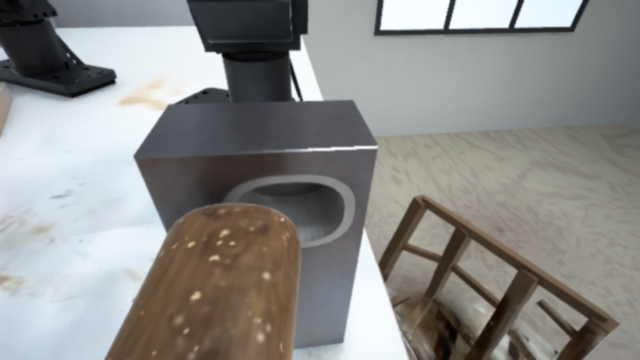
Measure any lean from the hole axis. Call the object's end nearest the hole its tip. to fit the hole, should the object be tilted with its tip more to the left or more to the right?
left

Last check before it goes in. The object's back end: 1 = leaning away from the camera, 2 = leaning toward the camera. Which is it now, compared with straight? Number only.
2

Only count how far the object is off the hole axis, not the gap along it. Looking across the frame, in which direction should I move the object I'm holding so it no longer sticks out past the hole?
To the right.

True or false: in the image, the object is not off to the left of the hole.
False

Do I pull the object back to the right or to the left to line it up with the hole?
right

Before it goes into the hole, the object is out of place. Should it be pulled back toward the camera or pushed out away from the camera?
Pushed out
